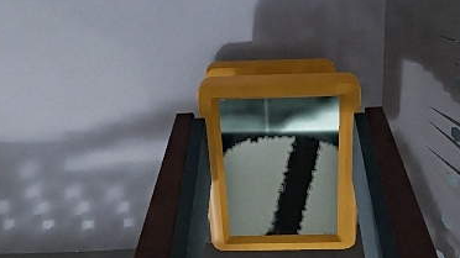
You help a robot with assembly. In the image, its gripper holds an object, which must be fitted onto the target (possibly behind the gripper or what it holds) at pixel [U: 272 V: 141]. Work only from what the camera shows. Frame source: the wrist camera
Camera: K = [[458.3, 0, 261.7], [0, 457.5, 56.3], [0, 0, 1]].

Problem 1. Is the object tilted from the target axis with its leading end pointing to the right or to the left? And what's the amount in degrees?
Right, 1.1 degrees
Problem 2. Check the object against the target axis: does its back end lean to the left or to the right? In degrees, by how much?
Left, 1.1 degrees
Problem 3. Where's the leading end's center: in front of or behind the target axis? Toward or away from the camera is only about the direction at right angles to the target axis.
In front
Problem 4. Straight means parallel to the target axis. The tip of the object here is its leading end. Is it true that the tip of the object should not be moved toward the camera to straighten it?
Yes
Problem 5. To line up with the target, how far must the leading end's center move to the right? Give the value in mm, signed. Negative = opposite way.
-2.3
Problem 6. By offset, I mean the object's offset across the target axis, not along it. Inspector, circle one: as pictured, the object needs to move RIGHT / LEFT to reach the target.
Left
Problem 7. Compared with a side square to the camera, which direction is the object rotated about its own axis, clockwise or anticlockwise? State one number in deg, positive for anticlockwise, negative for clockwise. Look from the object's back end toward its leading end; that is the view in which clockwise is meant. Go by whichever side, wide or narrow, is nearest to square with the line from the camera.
0.6
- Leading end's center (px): (280, 159)
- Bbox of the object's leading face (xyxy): [199, 70, 357, 235]
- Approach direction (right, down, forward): [0.01, -0.28, 0.96]
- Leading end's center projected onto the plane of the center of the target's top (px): (278, 127)
